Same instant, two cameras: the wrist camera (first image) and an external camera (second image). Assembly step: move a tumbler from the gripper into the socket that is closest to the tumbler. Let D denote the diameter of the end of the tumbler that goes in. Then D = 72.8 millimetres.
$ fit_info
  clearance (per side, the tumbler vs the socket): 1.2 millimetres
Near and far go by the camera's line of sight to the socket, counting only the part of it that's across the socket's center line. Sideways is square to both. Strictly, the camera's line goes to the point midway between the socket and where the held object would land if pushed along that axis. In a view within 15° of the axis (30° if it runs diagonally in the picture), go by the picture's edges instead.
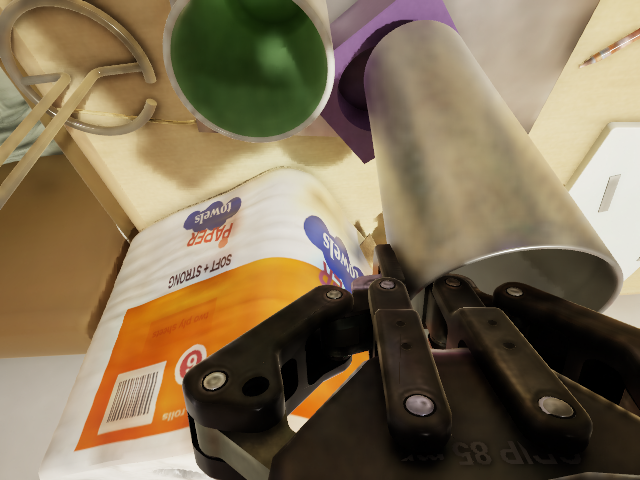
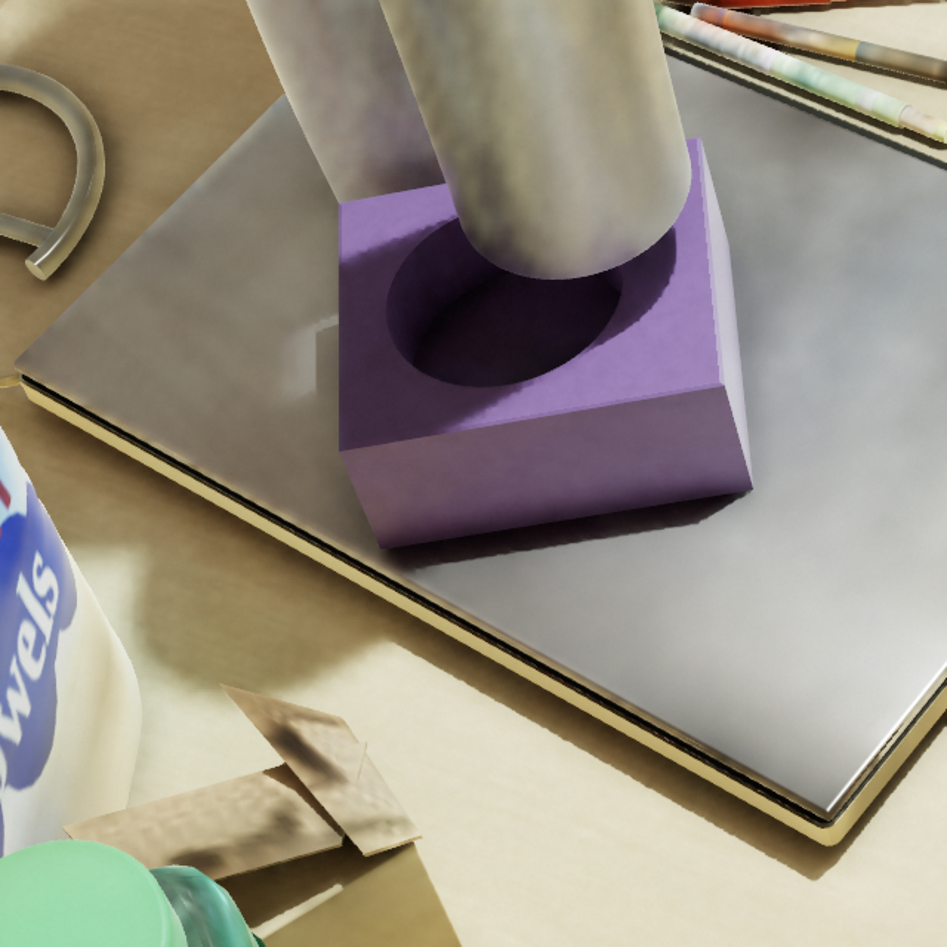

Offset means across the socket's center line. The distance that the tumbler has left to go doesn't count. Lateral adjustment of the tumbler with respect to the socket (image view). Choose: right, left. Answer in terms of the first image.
Left
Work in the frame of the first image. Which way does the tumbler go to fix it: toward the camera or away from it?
Away from the camera, 18.7 mm.
